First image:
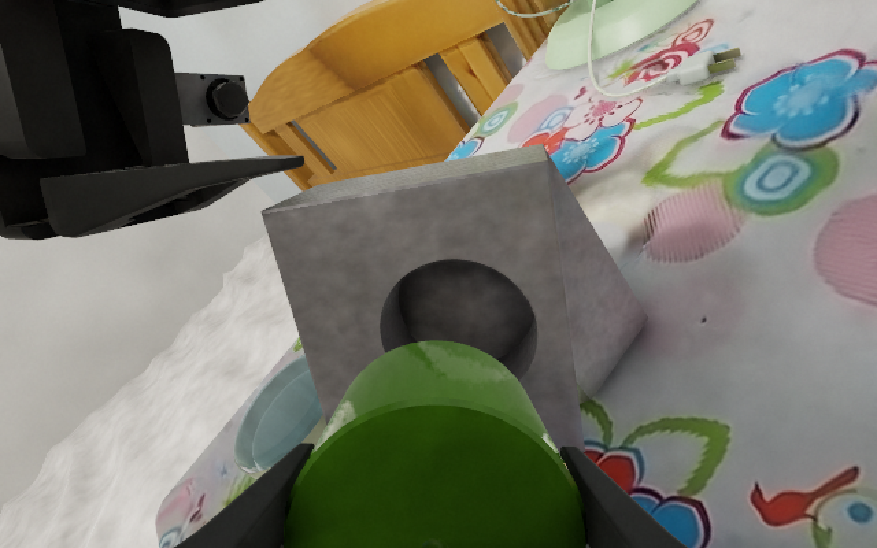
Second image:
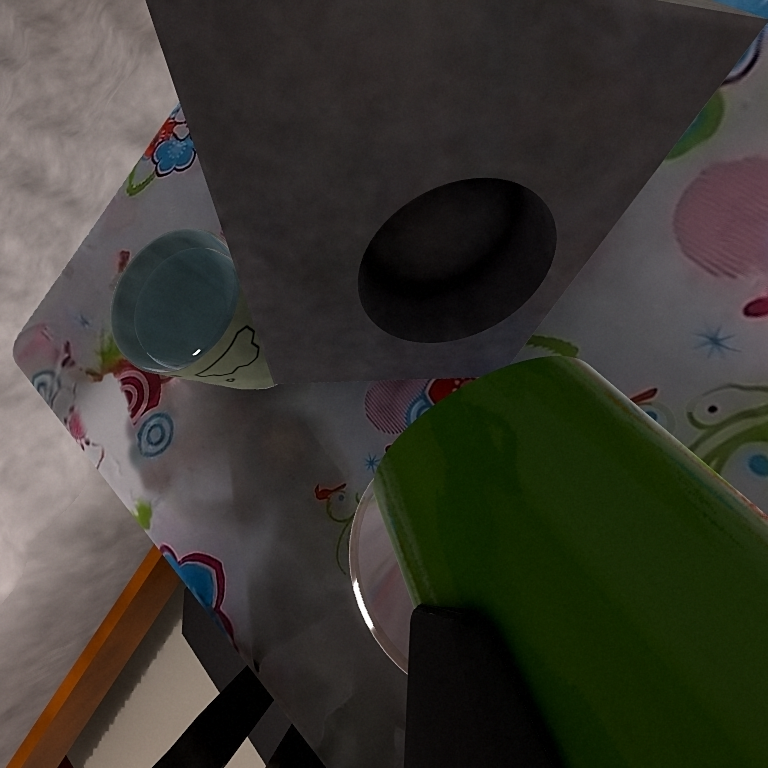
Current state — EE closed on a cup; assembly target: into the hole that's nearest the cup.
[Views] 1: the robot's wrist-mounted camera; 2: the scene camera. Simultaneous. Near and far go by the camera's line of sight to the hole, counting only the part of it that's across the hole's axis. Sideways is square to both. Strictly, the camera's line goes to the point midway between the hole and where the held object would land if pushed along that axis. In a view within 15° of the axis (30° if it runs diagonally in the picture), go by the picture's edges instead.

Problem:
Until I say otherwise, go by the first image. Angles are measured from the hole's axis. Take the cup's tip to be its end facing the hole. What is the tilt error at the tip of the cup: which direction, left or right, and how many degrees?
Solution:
Left, 5°

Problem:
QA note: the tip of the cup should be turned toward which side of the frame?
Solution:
Right

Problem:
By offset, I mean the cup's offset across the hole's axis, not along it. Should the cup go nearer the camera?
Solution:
Yes

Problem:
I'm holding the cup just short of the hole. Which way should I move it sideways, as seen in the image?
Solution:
Left.

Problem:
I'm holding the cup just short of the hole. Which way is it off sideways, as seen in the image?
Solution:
Right.

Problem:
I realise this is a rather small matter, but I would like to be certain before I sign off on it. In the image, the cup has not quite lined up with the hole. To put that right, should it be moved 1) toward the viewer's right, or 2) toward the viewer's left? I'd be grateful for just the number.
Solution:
2

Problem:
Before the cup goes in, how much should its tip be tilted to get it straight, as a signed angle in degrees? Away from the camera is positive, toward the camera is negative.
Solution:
-17°
